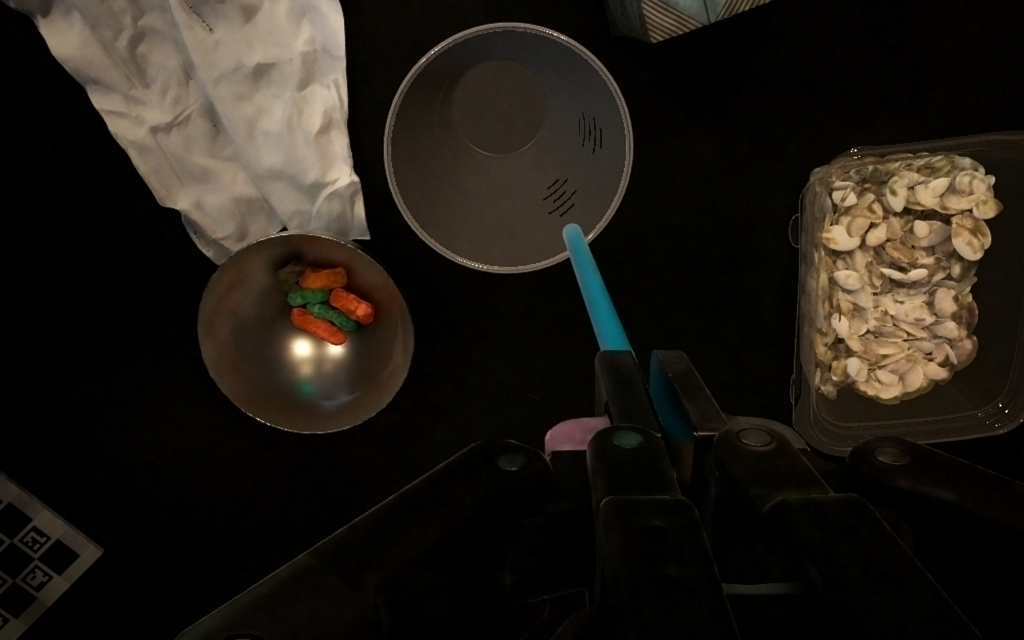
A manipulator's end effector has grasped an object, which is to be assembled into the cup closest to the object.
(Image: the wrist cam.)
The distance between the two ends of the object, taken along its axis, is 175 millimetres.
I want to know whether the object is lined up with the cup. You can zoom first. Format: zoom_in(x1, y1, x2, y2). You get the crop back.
zoom_in(230, 0, 850, 620)
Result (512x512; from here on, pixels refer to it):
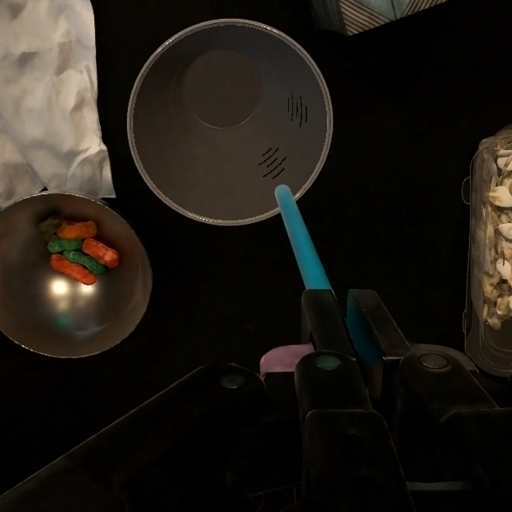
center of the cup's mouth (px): (230, 127)
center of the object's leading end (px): (282, 191)
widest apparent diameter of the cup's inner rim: 198 px
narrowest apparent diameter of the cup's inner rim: 195 px
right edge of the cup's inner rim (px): (328, 127)
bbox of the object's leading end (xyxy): [274, 183, 290, 199]
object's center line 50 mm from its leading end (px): (295, 225)
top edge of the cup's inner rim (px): (230, 23)
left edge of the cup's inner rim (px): (131, 128)
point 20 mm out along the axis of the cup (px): (231, 134)
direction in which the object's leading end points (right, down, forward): [-0.03, -0.36, 0.93]
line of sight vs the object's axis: 15.9°
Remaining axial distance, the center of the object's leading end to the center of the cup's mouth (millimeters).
Can't tell exactly when looking along the axis: about 15 to 49 mm. A side view would help.
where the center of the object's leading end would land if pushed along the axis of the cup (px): (276, 177)
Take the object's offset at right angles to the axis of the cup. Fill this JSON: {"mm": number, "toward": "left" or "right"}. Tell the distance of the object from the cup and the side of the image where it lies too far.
{"mm": 22, "toward": "right"}
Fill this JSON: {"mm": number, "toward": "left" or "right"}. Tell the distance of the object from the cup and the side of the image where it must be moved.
{"mm": 22, "toward": "left"}
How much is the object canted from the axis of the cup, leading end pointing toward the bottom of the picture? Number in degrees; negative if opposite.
-0.9
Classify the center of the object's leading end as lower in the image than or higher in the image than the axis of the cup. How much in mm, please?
lower, 24 mm
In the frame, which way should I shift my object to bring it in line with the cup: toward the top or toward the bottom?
top
